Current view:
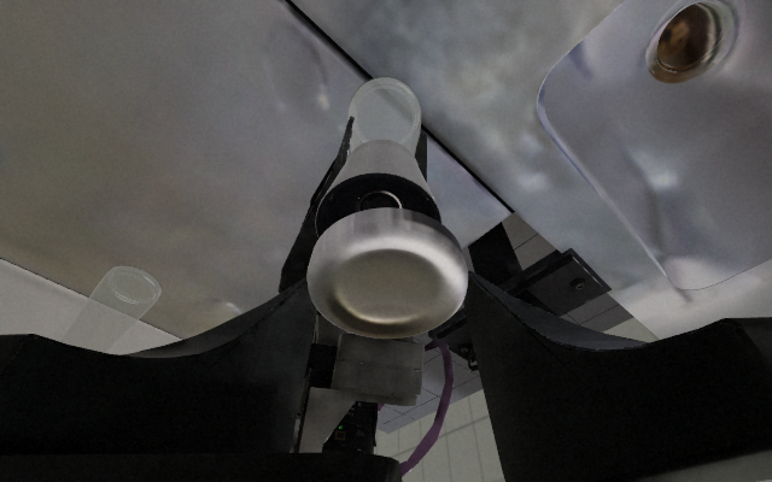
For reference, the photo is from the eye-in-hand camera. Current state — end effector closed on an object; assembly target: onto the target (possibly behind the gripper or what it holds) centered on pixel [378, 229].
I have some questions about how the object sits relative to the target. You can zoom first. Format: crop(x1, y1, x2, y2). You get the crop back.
crop(190, 110, 490, 410)
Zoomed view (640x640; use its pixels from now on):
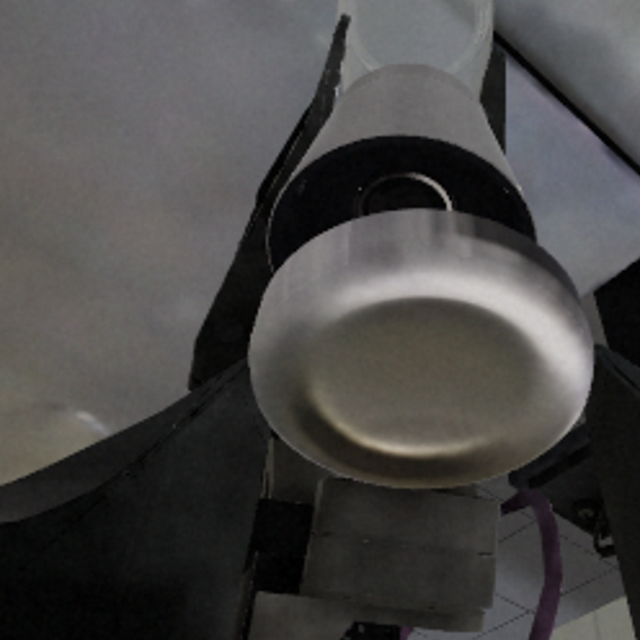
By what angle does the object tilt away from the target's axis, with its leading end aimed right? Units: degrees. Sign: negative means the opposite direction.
-1
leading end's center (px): (421, 344)
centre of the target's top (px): (402, 256)
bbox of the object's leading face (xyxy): [257, 209, 585, 447]
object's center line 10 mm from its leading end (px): (421, 381)
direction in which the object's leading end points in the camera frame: [0.00, -0.63, 0.78]
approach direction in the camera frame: [0.02, -0.61, 0.79]
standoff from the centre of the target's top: 29.3 mm
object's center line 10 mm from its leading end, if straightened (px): (420, 381)
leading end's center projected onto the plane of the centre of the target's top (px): (422, 258)
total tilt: 2°
